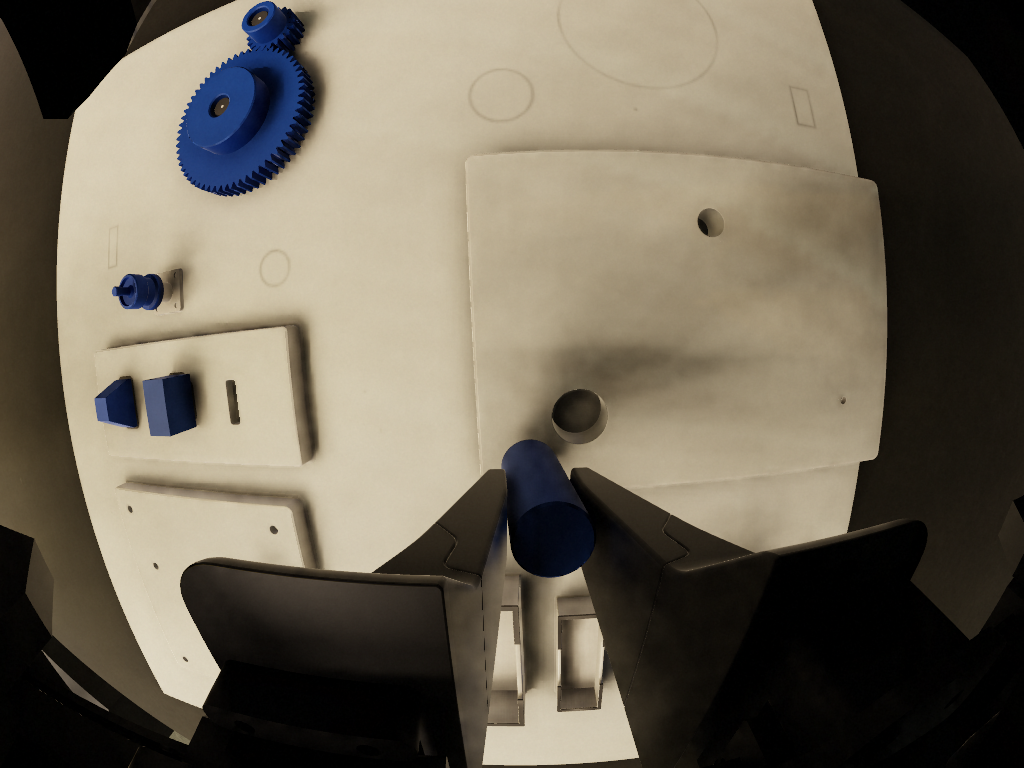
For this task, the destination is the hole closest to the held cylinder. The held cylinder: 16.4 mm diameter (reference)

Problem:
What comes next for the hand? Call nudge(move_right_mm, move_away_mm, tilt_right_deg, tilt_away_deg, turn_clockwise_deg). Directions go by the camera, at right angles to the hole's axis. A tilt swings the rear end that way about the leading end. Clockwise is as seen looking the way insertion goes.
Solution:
nudge(17.4, -9.9, -6, 0, 0)

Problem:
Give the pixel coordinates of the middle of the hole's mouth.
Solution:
(580, 416)

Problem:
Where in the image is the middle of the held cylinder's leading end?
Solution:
(529, 466)

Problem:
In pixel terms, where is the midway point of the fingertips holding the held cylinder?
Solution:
(531, 488)

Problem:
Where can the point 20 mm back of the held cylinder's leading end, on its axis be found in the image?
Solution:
(537, 489)

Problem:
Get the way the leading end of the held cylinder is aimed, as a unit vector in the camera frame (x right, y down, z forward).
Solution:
[-0.06, -0.12, 0.99]

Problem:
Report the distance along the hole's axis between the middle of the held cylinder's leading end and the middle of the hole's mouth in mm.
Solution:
Can't tell exactly from nearly end-on: about 0 to 12 mm. A look from the side would help.

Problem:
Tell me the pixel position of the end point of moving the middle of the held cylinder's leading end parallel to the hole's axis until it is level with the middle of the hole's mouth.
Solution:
(529, 458)
